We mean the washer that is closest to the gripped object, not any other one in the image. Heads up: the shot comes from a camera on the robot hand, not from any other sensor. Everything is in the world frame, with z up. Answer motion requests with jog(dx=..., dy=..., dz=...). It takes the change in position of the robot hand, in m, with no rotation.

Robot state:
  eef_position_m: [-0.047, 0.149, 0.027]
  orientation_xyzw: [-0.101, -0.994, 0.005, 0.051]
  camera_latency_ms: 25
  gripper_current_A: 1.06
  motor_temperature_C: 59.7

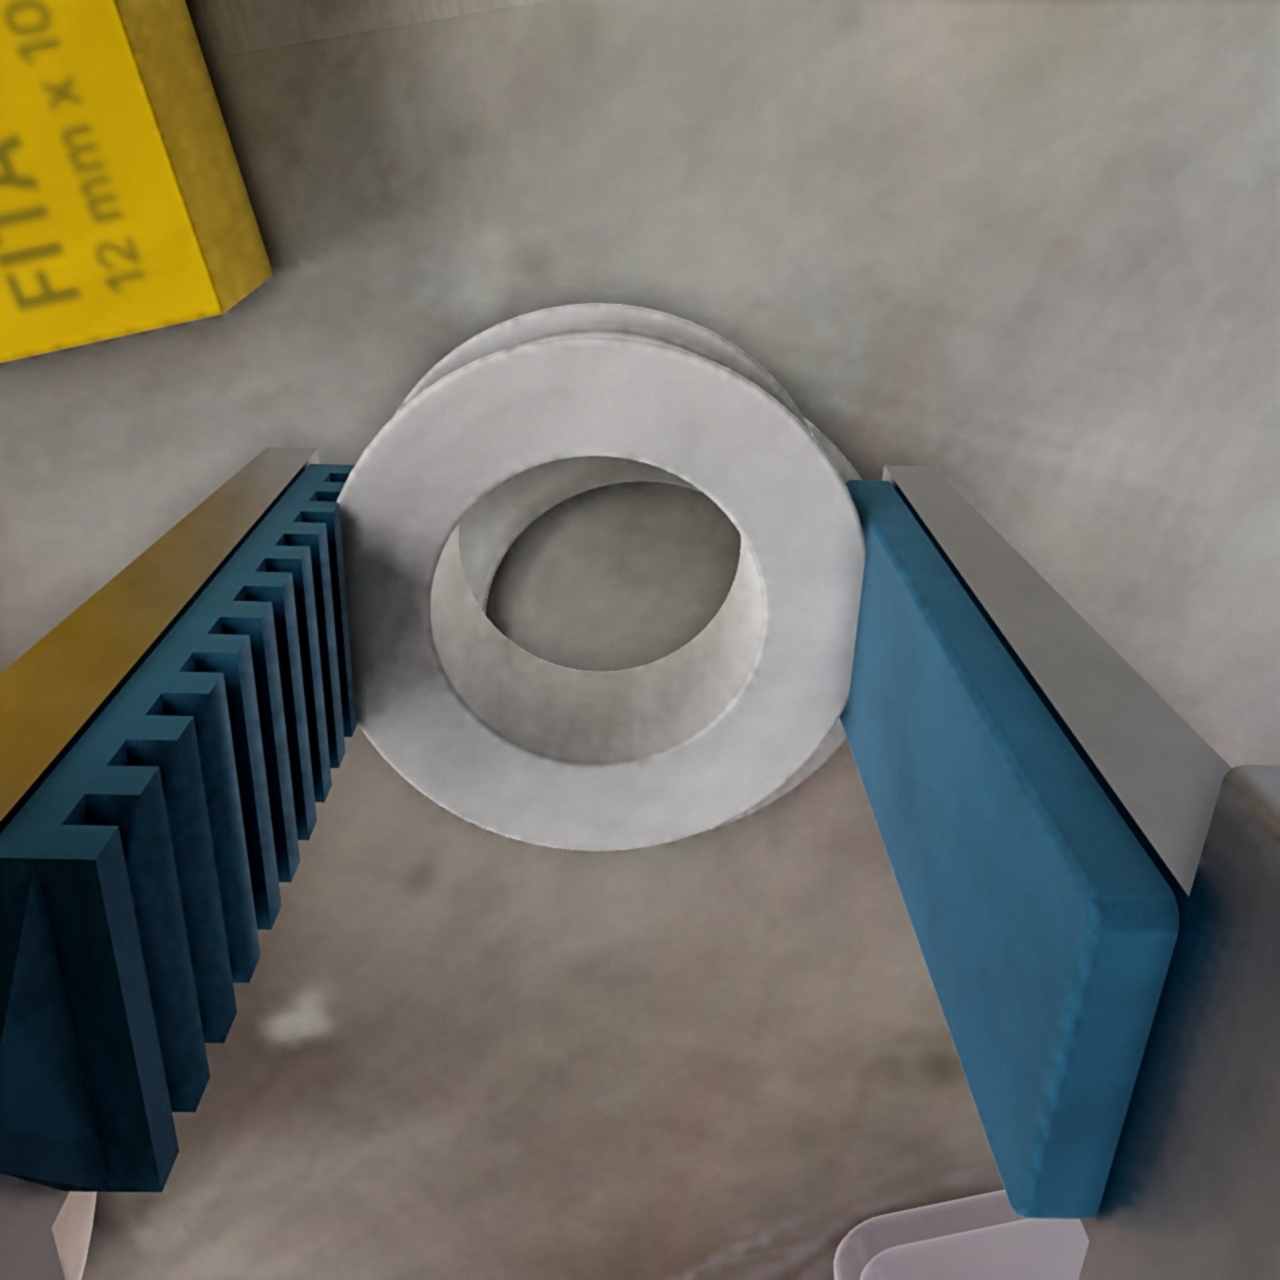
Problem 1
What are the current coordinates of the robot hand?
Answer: [-0.047, 0.149, 0.027]
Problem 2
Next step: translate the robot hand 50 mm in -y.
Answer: jog(dx=0.000, dy=-0.050, dz=0.000)
